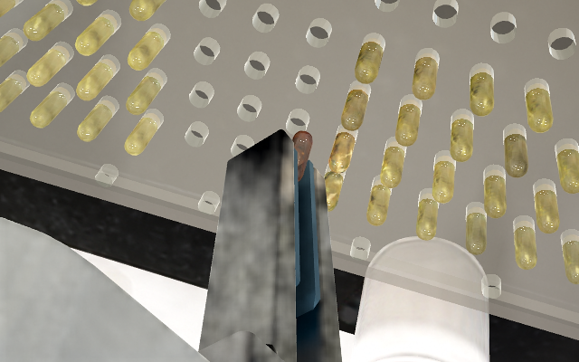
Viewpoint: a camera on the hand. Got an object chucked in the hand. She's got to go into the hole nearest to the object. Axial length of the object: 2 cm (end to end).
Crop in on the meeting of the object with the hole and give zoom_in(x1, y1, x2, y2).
zoom_in(260, 80, 360, 180)
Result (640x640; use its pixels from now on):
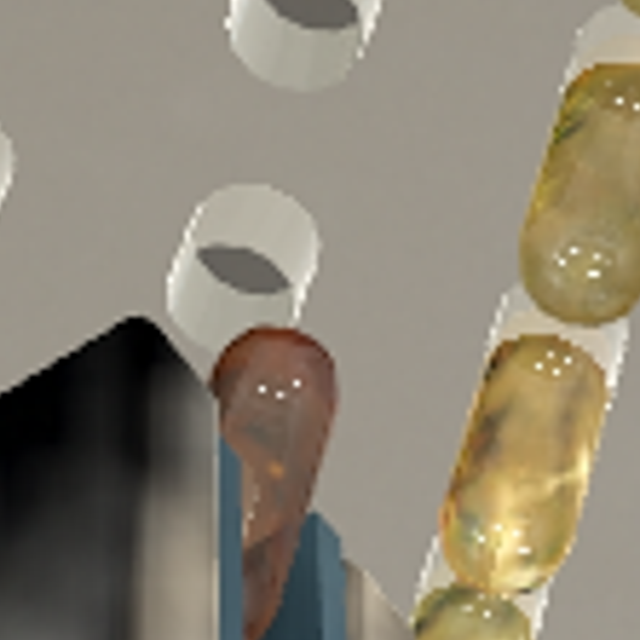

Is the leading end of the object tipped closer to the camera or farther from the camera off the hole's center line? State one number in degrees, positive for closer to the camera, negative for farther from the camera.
9

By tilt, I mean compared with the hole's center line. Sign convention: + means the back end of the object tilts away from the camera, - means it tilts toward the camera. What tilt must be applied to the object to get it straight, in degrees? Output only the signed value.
-9

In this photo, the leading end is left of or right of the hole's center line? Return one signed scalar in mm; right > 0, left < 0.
3.2

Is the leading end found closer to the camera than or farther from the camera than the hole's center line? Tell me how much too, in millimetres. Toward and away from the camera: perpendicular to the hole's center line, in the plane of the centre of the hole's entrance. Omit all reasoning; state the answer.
closer, 3.1 mm

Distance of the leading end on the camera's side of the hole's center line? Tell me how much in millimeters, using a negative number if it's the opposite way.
3.1

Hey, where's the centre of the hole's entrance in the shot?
(231, 301)

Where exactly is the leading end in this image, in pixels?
(287, 345)

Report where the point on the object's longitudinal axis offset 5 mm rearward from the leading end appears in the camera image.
(264, 419)

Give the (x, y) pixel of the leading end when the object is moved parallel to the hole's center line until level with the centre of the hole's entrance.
(313, 274)

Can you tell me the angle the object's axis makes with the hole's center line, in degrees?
9°
